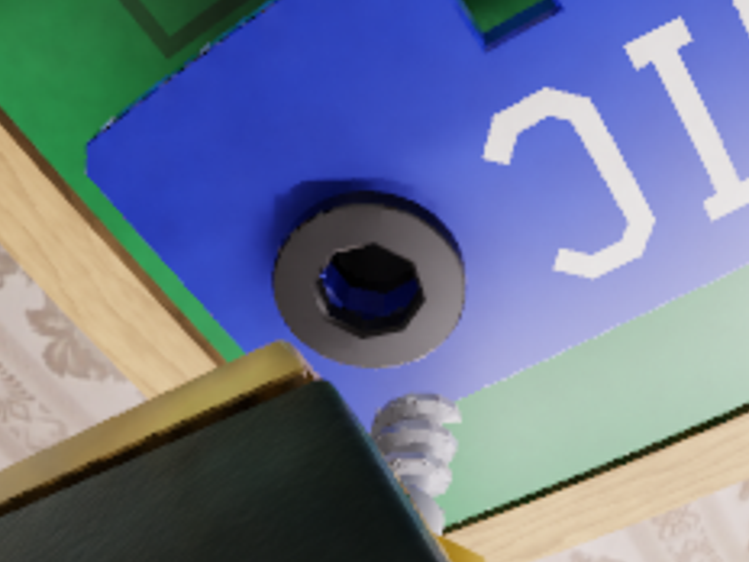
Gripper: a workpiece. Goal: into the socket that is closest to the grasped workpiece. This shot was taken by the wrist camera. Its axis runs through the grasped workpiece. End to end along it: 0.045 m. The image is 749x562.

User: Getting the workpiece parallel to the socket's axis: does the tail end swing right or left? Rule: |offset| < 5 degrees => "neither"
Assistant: right
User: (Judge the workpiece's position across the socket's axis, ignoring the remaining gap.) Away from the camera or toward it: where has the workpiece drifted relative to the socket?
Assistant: Away from it
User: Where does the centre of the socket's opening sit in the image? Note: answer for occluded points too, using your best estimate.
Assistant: [368, 292]
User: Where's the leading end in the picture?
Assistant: [419, 410]
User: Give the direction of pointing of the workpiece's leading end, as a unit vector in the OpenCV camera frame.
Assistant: [0.21, -0.61, 0.77]
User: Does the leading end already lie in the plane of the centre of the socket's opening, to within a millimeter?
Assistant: no
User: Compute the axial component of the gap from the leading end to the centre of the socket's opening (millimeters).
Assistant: 9.7 mm
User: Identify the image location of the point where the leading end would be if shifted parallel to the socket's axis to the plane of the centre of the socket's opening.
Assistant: [422, 362]
